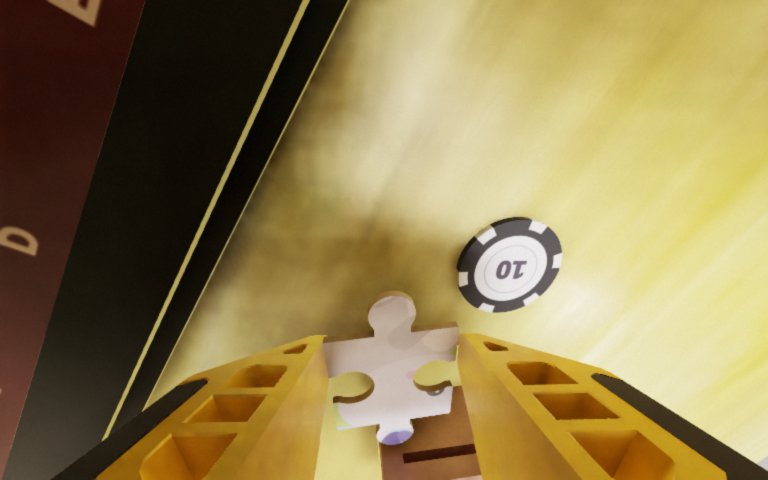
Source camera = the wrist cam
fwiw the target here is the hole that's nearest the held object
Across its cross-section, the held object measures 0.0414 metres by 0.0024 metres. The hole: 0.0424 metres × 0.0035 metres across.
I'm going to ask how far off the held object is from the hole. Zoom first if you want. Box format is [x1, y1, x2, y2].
[190, 70, 600, 480]
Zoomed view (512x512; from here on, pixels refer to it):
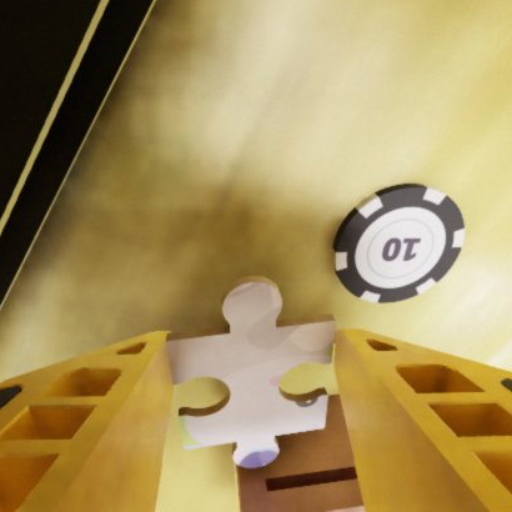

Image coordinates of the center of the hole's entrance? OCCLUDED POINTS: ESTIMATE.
(334,475)

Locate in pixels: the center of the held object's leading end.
(255,463)

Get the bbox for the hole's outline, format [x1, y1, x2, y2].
[265, 460, 403, 491]

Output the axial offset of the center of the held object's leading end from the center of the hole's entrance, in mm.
2.8

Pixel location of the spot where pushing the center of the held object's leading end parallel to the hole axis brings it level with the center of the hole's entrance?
(255,469)

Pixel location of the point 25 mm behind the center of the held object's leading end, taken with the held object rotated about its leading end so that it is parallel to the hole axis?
(254,409)

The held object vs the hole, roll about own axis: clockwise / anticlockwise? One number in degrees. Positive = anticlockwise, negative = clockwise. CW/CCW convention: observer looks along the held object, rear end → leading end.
1

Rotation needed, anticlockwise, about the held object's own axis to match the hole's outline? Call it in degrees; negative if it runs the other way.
-1

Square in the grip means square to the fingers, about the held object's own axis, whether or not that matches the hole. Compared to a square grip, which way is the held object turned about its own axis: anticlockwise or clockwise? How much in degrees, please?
7 degrees anticlockwise

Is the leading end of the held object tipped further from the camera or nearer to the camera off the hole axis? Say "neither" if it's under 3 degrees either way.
neither

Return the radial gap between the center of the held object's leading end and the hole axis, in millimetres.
24.1
